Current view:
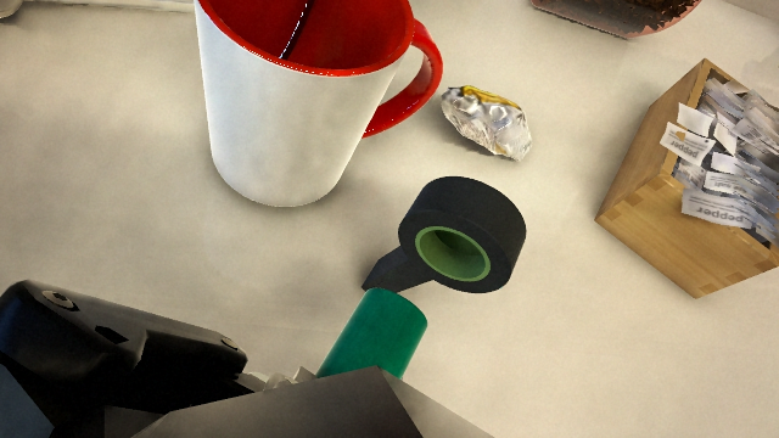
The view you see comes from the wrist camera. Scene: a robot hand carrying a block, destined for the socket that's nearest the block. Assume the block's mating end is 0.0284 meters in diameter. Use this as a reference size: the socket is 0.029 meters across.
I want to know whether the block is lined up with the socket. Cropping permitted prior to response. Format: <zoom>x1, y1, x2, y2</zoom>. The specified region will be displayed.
<zoom>340, 240, 530, 430</zoom>
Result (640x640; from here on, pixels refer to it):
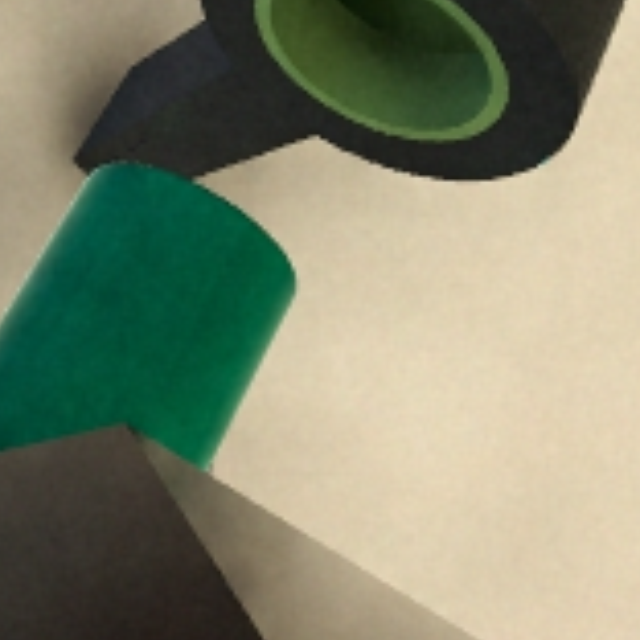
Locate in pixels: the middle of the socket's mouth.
(377, 52)
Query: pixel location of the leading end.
(192, 232)
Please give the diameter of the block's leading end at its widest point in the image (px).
239 px
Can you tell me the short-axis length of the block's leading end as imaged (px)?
92 px
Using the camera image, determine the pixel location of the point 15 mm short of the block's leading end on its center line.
(132, 339)
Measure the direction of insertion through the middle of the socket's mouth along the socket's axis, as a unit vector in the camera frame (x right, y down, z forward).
[0.45, -0.69, 0.57]
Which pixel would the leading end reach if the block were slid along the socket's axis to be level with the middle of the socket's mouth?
(288, 61)
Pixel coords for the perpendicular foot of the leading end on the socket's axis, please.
(284, 232)
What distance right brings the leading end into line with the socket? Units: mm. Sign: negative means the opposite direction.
9.3
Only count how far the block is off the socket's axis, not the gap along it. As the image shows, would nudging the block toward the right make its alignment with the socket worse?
No
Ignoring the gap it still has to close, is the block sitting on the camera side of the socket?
No
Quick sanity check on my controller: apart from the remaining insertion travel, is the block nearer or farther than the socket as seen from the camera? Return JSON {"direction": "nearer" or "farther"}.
{"direction": "farther"}
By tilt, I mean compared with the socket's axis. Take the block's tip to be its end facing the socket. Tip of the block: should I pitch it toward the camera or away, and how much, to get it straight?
Away, 3.4°
